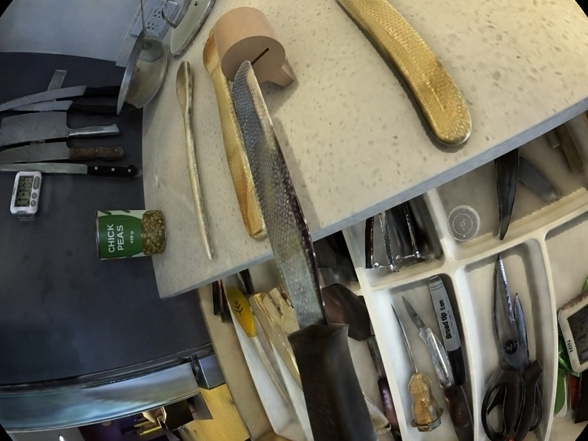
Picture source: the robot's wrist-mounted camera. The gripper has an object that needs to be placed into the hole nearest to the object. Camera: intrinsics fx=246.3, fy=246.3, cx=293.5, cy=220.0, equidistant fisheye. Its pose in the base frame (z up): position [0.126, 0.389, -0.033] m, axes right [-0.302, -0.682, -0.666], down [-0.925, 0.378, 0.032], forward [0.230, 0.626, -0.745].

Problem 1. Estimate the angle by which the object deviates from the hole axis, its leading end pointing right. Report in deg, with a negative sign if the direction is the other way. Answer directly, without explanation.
0
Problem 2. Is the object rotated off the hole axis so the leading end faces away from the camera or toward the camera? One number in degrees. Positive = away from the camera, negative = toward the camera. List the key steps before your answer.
If it were straight, the object would be seen about 40° from end-on
It's seen about 33° from end-on
Its rear end leans 40 - 33 = 7° toward the camera, so its leading end points away from the camera
Final answer: 7
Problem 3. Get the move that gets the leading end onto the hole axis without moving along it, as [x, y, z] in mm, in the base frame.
[0.0, -8.9, -7.0]
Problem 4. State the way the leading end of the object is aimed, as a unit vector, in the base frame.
[0.99, 0.07, -0.09]
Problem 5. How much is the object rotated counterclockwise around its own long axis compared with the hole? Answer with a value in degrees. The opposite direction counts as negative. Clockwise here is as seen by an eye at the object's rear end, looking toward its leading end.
16
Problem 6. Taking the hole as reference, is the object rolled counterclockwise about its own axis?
yes
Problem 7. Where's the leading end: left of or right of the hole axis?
left
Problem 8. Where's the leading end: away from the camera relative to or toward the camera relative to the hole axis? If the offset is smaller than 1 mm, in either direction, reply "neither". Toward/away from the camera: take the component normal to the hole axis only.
neither
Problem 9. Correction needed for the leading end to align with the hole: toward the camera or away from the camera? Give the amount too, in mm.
toward, 0.2 mm
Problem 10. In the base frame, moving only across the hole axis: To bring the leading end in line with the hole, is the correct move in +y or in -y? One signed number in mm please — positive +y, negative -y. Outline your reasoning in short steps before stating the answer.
Move right ≈ 11.4 mm, along [0.00, -0.77, -0.63]
Move away from the camera ≈ -0.2 mm, along [0.00, 0.63, -0.77]
y: 11.4 × -0.77 + -0.2 × 0.63 = -8.9 mm
Final answer: -8.9
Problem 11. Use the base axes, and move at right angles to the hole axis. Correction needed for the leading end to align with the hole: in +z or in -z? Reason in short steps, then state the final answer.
Move right ≈ 11.4 mm, along [0.00, -0.77, -0.63]
Move away from the camera ≈ -0.2 mm, along [0.00, 0.63, -0.77]
z: 11.4 × -0.63 + -0.2 × -0.77 = -7.0 mm
Final answer: -z
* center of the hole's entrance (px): [253, 62]
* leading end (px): [238, 70]
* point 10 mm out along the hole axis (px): [257, 70]
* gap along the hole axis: 3.4 mm
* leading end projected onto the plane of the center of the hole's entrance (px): [237, 67]
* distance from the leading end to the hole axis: 11.4 mm
